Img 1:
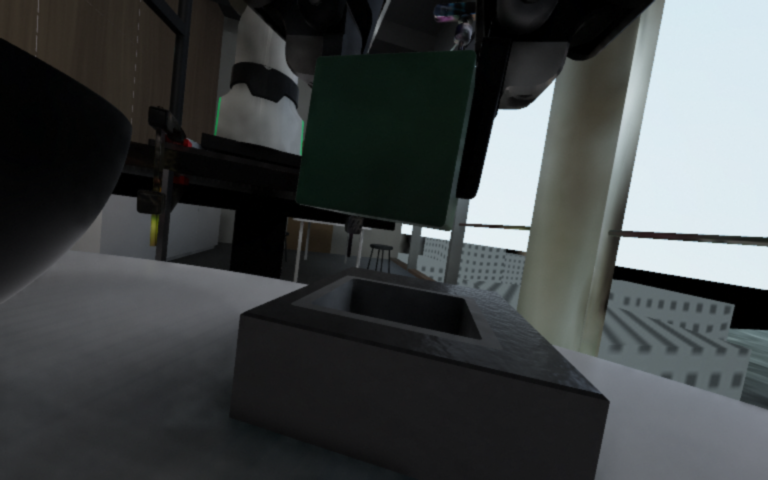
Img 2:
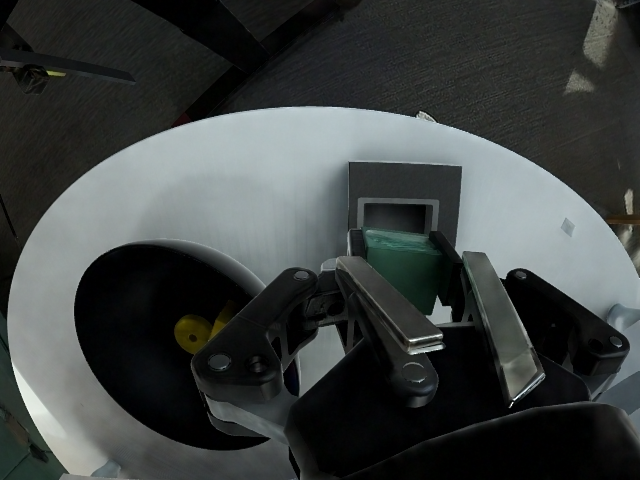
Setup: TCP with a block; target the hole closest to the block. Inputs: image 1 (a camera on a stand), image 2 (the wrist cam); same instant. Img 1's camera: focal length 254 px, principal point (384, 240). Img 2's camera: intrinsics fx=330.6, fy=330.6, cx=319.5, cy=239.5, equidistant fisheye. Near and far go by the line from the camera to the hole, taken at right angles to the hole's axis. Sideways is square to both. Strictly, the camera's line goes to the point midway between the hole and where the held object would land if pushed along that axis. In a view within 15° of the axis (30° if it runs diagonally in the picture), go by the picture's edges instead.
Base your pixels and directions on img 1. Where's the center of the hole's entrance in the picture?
(400, 300)
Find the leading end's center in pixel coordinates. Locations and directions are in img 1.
(382, 219)
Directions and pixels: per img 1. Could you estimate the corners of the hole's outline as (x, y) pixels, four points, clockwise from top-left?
(308, 303), (353, 278), (464, 298), (482, 340)
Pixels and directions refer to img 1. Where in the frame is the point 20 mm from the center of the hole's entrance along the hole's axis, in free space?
(409, 237)
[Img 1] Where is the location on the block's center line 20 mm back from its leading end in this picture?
(394, 148)
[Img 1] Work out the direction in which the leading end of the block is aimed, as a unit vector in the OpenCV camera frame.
[-0.17, 0.98, 0.06]
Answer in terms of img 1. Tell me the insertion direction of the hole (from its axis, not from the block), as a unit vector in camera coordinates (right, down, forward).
[-0.14, 0.99, 0.06]
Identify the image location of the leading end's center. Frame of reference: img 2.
(389, 257)
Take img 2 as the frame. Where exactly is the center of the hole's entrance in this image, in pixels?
(397, 233)
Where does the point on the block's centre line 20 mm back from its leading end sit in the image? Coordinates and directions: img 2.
(395, 270)
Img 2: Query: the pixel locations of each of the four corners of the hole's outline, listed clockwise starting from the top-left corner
(363, 202), (433, 204), (428, 261), (362, 260)
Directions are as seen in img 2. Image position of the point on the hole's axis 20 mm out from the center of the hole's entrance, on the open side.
(402, 242)
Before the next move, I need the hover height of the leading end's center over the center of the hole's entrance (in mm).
24.0
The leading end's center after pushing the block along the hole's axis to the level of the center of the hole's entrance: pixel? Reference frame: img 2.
(384, 244)
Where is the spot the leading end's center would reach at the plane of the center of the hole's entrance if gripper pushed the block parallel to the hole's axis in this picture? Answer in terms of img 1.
(371, 302)
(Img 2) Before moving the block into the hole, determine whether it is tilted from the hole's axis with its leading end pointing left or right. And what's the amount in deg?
2° left
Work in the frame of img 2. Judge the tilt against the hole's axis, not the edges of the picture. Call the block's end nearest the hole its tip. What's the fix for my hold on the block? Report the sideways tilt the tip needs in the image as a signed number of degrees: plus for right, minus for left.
2°
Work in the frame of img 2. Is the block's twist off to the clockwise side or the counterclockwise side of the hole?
clockwise
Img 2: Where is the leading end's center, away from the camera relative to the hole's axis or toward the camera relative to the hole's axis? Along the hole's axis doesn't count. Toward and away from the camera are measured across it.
away
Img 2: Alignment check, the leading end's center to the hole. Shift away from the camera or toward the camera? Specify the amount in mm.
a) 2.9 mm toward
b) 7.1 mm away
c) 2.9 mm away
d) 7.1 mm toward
a
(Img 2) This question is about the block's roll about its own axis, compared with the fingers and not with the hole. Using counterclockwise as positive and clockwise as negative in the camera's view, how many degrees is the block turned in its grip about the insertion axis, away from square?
-6°
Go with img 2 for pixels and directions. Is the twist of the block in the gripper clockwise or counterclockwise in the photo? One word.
clockwise
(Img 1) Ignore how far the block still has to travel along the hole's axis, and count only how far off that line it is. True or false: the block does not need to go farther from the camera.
False
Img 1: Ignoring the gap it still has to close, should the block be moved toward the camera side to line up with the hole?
No
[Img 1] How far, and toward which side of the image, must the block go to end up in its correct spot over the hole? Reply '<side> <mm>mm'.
right 8.6mm
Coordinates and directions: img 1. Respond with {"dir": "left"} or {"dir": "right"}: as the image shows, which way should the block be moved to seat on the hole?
{"dir": "right"}
